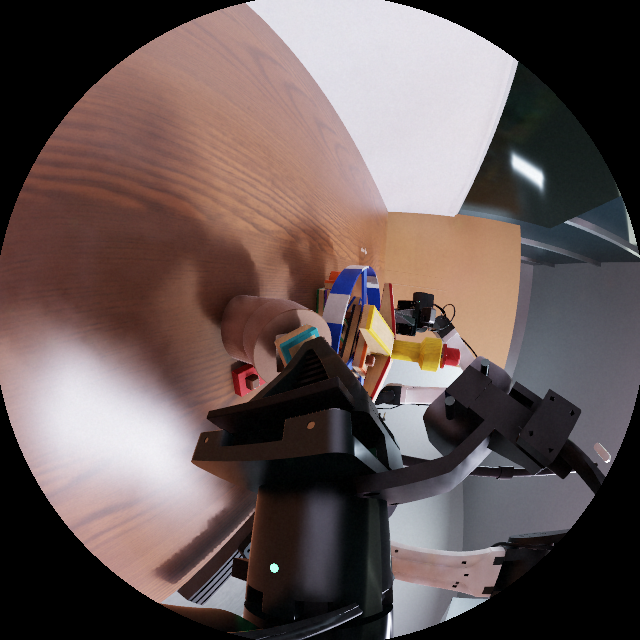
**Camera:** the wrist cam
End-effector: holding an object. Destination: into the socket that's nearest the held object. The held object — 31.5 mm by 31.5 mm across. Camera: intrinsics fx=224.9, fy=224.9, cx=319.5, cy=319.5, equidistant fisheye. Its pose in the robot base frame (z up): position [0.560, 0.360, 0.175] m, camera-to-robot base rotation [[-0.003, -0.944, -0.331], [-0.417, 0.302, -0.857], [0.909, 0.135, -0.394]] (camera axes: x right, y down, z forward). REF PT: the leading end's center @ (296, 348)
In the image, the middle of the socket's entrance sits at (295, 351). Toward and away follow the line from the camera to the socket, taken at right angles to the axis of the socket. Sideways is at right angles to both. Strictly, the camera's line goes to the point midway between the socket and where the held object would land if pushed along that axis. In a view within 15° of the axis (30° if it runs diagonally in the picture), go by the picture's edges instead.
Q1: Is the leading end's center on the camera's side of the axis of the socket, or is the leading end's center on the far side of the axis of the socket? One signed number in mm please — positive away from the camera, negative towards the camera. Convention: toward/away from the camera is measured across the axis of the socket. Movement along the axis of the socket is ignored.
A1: -7

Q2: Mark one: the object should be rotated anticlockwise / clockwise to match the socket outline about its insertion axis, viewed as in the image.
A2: clockwise

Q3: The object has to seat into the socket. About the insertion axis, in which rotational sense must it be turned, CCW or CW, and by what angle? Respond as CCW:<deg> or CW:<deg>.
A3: CW:18

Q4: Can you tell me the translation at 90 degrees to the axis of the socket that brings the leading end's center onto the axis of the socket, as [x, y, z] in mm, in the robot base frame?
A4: [-7.1, -1.9, 1.3]

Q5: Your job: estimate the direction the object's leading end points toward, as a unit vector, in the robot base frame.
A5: [-0.07, -0.52, -0.85]

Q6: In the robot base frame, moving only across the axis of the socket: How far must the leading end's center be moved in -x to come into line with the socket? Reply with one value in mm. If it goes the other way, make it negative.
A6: +7

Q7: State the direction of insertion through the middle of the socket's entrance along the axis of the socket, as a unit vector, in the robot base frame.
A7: [0.00, -0.57, -0.82]

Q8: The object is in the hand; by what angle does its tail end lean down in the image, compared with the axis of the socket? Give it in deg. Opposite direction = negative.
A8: -5
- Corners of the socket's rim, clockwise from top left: (275, 335), (313, 329), (312, 364), (276, 372)
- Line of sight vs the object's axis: 34°
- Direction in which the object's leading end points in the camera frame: [-0.55, -0.20, 0.81]
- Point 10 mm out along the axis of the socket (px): (300, 356)
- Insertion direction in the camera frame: [-0.51, -0.28, 0.81]
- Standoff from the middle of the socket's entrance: 8 mm
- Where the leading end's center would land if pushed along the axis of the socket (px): (292, 344)
